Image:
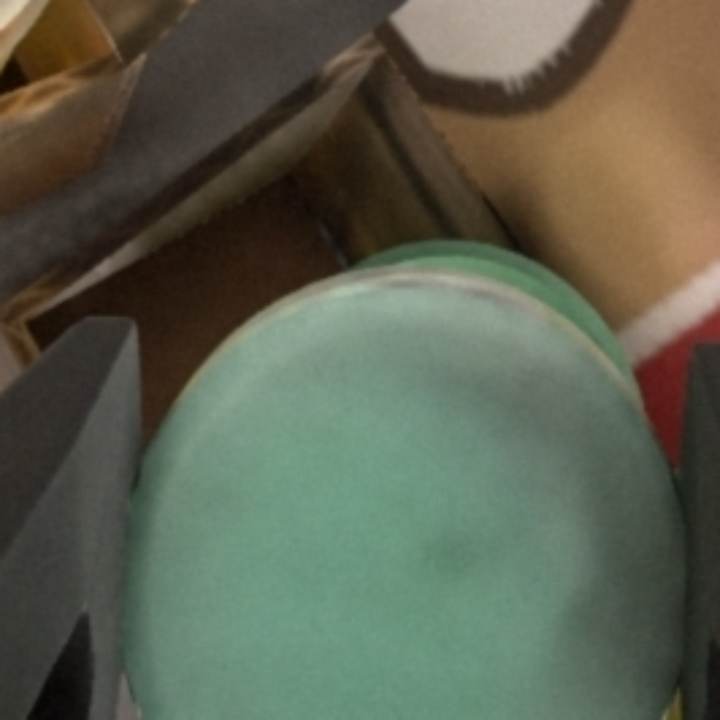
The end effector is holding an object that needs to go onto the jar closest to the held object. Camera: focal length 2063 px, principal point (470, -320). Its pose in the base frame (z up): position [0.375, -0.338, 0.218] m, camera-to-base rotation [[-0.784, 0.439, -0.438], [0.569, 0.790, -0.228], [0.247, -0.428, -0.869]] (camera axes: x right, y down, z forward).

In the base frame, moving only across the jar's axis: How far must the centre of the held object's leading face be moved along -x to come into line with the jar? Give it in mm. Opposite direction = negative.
7.2

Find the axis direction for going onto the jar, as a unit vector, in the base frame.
[0.00, 0.00, -1.00]

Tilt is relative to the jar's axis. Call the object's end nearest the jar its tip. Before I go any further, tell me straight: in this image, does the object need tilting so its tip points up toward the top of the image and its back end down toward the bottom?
No

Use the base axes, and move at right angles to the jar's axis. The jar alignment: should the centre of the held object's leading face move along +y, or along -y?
-y

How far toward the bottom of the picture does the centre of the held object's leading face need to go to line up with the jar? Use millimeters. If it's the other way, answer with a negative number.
-5.9

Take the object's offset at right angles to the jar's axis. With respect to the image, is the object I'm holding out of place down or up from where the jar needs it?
down

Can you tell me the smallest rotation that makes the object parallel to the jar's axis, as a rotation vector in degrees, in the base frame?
[6, -20, 0]

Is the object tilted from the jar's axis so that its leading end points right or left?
right

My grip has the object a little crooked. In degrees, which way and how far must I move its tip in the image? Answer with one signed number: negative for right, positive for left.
13°

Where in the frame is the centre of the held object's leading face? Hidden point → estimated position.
(407, 543)

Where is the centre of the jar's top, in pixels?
(455, 448)

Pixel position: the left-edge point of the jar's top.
(251, 442)

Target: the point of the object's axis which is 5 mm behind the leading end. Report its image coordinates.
(405, 566)

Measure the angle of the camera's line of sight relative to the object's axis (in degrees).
13 degrees

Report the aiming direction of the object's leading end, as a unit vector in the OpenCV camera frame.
[-0.02, 0.17, 0.99]

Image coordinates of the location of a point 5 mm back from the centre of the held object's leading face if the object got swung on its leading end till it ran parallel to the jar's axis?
(427, 537)

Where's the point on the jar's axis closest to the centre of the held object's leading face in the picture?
(486, 435)

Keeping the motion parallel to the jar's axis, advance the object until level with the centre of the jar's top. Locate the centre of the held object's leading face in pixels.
(379, 551)
